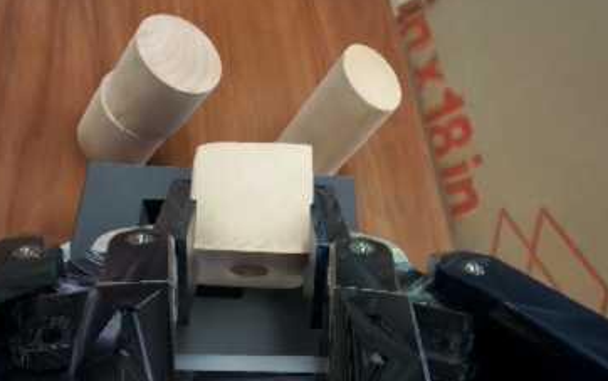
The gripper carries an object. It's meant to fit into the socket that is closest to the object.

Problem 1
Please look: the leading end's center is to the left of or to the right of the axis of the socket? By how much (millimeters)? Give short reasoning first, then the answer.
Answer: Leading end at (250, 238), socket at (190, 245)
Gap along the axis ≈ 2.7 mm
Pushed straight in, it lands at (249, 243)
Its miss has a component of 59.3 px to the right
Scale that way ≈ 3.48 px/mm
Offset = 59.3 / 3.48 = 17.0 mm
So: 17.0 mm right

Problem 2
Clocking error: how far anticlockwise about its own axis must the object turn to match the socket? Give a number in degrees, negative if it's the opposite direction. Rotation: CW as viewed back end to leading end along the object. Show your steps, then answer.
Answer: Across its leading end, its midline runs from (199, 236) to (300, 241)
Matched to the socket, that would run from (199, 236) to (300, 241)
So it's rolled about 0°
So: 0

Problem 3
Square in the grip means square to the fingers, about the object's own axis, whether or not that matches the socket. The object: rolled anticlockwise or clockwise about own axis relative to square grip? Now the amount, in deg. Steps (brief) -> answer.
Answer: Across its leading end, its midline runs from (199, 236) to (300, 241)
Square in the fingers, that would run from (199, 236) to (300, 240)
So it's rolled about 1° clockwise
So: 1 degree clockwise

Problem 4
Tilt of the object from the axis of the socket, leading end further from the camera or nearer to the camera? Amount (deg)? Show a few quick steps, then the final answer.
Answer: Leading end at (250, 238)
30 mm back along its center line: (252, 193)
If it were straight, that would be at (253, 179)
The difference has a component of 13.1 px nearer to the camera
At about 3.55 px/mm, that's 13.1 / 3.55 = 3.7 mm
Its back end leans asin(3.7 / 30) = 7° that way, so its leading end points further from the camera
So: 7 degrees further
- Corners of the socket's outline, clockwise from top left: (142, 196), (247, 202), (242, 299), (127, 293)
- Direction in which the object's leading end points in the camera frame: [-0.06, 0.36, 0.93]
